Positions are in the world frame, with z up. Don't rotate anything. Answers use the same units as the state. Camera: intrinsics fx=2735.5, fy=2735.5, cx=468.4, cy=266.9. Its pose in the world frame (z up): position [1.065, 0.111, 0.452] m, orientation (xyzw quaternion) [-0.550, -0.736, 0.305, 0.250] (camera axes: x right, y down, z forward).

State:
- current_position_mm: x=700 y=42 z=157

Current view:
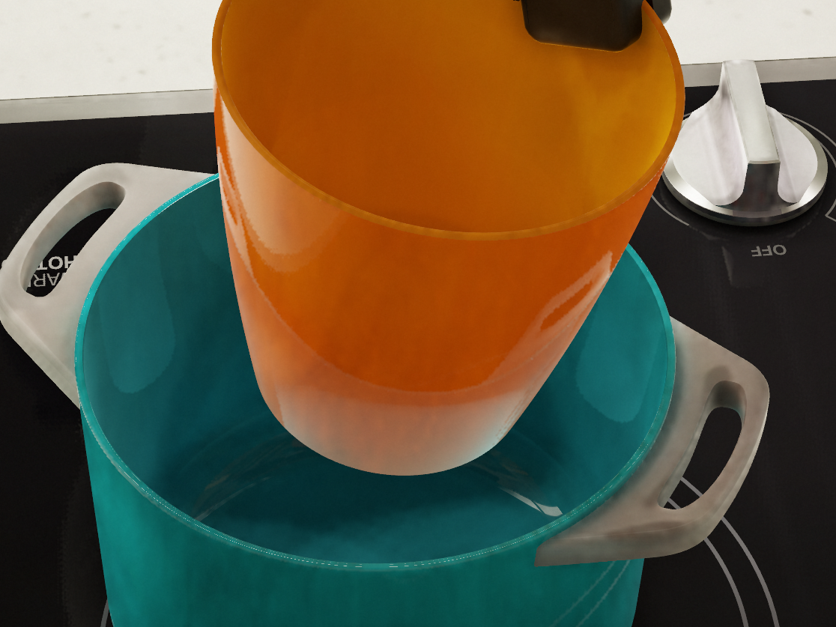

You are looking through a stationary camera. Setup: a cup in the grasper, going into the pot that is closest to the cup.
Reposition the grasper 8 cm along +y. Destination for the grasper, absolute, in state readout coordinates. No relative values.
x=700 y=122 z=157
